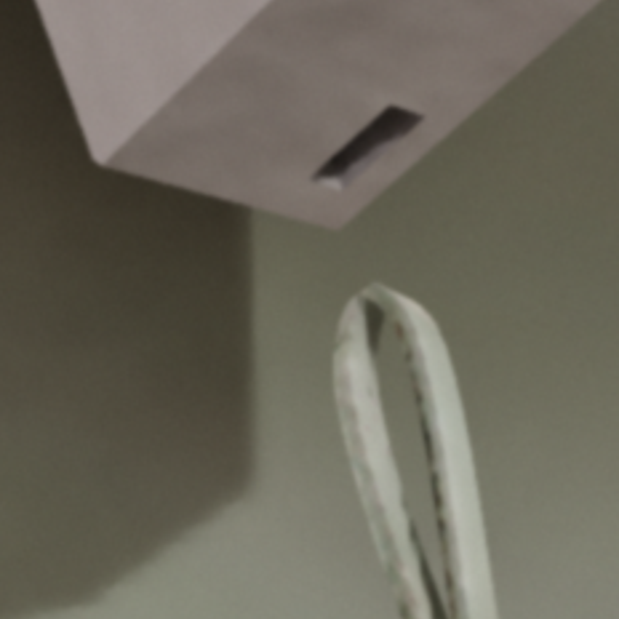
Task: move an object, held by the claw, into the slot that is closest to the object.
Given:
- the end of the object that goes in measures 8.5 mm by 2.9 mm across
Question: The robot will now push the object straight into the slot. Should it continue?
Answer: Not yet. Swing the object's rear end 7° to the right and 9° away from the viewer, pivoting on its leading end. Shift the object 3.8 mm to the right and 6.6 mm away from the viewer. Then guide it straight in.
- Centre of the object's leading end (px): (373, 300)
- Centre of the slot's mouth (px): (366, 148)
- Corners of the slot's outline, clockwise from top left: (306, 179), (390, 104), (425, 116), (342, 190)
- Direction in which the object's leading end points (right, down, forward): [-0.23, -0.84, 0.49]
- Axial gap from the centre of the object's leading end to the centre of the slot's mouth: 16.1 mm
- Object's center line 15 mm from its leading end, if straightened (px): (444, 477)
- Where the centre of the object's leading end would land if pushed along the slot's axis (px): (300, 122)
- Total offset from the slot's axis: 7.7 mm
